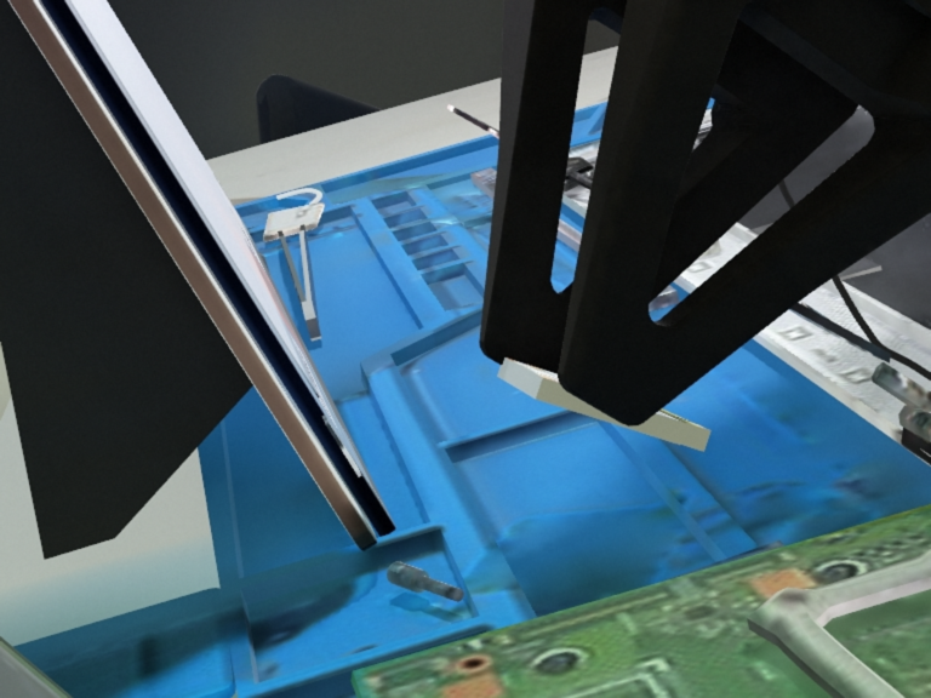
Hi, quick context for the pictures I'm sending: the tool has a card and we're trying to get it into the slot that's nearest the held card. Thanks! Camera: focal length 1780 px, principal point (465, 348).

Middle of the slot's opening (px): (593, 530)
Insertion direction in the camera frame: [0.23, 0.92, 0.31]
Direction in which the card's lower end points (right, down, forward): [-0.32, 0.95, 0.04]
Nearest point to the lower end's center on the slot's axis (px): (566, 417)
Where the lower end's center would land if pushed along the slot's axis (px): (621, 526)

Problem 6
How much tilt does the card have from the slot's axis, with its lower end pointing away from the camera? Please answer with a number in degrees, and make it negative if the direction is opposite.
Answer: -17

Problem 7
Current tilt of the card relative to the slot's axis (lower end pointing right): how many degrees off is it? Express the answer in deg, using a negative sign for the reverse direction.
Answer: -32
